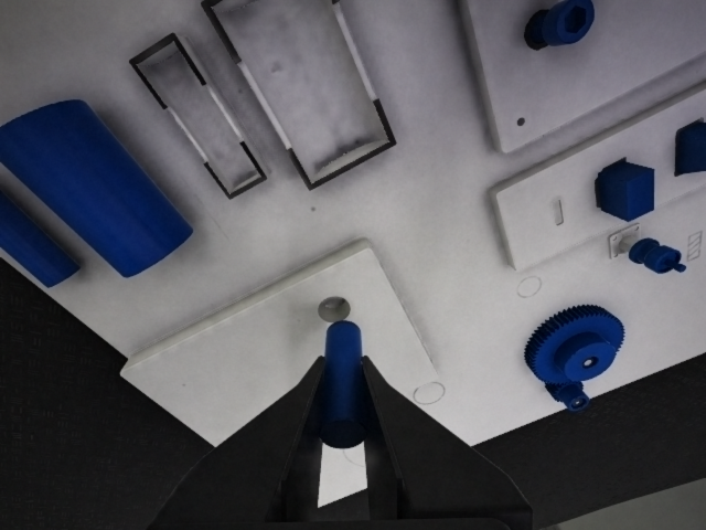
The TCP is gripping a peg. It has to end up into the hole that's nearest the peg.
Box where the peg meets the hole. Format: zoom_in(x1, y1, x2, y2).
zoom_in(230, 220, 480, 470)
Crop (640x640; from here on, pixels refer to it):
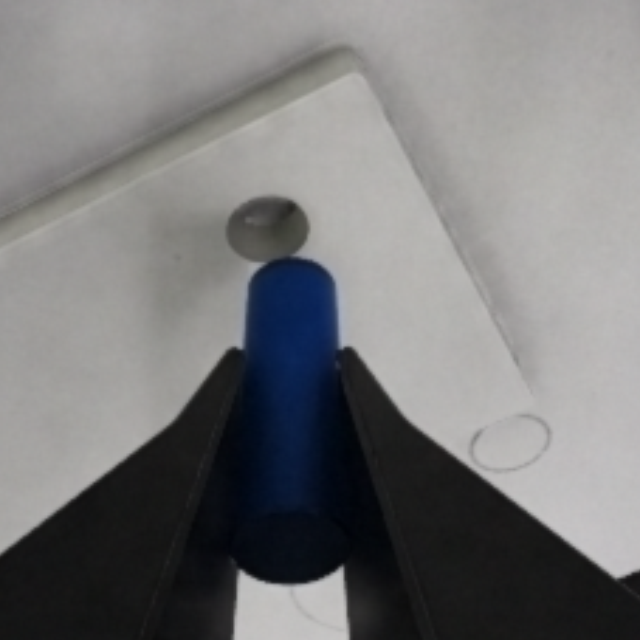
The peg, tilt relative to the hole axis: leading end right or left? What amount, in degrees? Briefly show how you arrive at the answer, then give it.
Leading end at (292, 290)
30 mm back along its center line: (292, 425)
If it were straight, that would be at (311, 425)
The difference has a component of 18.7 px left
At about 6.76 px/mm, that's 18.7 / 6.76 = 2.8 mm
Its tail end leans asin(2.8 / 30) = 5° that way, so its leading end points right
So: right, 5°
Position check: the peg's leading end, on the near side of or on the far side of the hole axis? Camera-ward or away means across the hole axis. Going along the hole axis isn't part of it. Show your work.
Leading end at (292, 290), hole at (268, 230)
Gap along the axis ≈ 21.4 mm
Pushed straight in, it lands at (282, 220)
Its miss has a component of 8.1 px to the near side
Scale that way ≈ 3.98 px/mm
Offset = 8.1 / 3.98 = 2.0 mm
So: near side
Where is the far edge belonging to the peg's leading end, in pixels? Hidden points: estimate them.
(296, 324)
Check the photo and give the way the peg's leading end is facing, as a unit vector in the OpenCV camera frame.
[-0.03, -0.48, 0.88]
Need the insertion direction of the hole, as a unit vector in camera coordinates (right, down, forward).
[-0.12, -0.48, 0.87]
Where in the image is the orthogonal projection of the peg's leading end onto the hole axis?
(276, 301)
